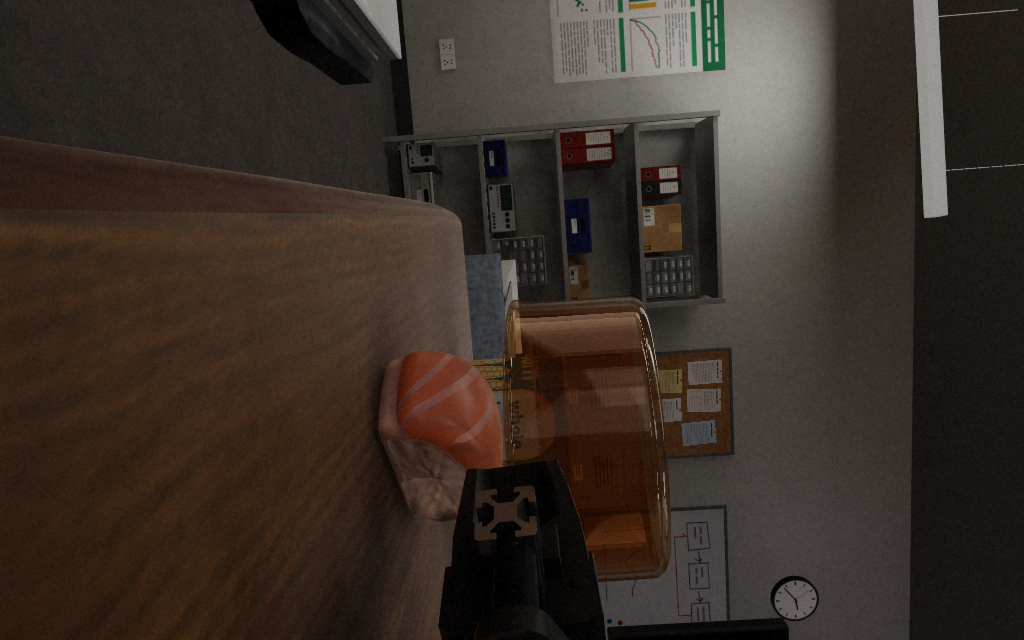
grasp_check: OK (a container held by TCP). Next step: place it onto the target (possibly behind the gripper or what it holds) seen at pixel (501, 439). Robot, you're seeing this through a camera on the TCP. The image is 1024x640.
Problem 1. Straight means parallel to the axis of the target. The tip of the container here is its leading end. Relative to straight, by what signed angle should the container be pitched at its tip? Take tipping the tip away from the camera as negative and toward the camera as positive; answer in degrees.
+5°
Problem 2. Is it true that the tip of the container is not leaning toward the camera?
Yes
